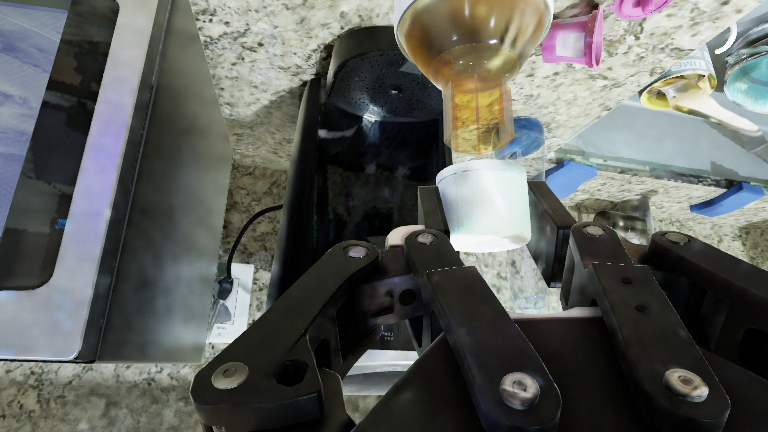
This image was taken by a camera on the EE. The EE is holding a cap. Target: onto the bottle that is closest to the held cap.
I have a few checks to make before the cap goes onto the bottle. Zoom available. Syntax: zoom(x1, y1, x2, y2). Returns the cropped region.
zoom(380, 40, 630, 290)
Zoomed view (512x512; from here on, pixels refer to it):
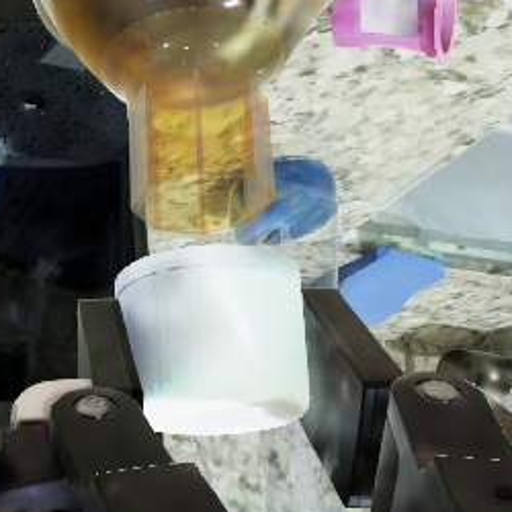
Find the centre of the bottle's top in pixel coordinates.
(202, 204)
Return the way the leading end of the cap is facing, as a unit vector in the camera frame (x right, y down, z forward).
[0.03, -0.95, 0.30]
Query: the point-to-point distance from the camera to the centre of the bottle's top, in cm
18.4 cm
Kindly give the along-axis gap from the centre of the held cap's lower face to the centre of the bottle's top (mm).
19 mm
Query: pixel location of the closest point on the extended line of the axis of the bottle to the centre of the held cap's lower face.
(206, 297)
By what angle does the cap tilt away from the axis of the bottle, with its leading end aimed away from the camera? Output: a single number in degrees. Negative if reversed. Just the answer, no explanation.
-1
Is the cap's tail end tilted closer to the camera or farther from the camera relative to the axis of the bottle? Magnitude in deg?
Farther, 1°
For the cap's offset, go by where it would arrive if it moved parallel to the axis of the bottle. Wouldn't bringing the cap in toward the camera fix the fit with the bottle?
No
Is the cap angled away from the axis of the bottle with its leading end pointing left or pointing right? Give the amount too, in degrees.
0°
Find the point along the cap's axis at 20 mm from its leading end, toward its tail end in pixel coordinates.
(209, 390)
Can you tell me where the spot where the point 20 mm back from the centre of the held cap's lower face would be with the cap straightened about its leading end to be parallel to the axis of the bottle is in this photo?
(210, 389)
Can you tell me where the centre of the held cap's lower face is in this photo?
(205, 280)
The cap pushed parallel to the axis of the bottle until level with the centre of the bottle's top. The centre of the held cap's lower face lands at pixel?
(200, 183)
